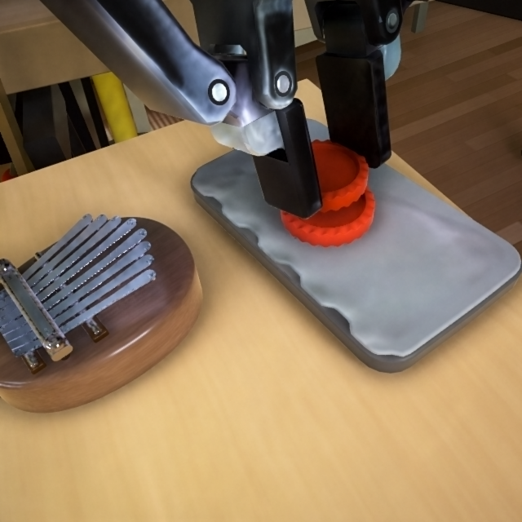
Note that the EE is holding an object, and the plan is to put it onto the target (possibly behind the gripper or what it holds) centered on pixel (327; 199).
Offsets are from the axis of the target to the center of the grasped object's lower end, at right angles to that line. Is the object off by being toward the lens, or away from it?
Away from the lens, 6.6 mm.
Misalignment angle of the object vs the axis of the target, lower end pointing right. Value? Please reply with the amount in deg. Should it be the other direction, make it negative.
+1
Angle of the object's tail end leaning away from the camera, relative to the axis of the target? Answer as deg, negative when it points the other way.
+1
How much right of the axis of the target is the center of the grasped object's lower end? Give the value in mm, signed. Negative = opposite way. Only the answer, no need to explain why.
-2.7
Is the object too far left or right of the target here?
left
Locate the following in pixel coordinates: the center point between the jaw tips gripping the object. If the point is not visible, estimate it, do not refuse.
x=330, y=184
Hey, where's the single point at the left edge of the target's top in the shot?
x=280, y=198
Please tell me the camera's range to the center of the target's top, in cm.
16.7 cm
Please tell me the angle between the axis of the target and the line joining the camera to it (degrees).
47°
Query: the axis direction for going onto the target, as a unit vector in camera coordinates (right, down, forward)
[0.07, 0.64, 0.76]
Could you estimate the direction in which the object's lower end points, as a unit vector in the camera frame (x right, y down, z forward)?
[0.08, 0.65, 0.75]
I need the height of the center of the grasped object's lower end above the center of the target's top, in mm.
2.4 mm
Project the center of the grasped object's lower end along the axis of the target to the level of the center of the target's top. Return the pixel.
x=319, y=186
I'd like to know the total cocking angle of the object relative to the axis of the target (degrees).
1°
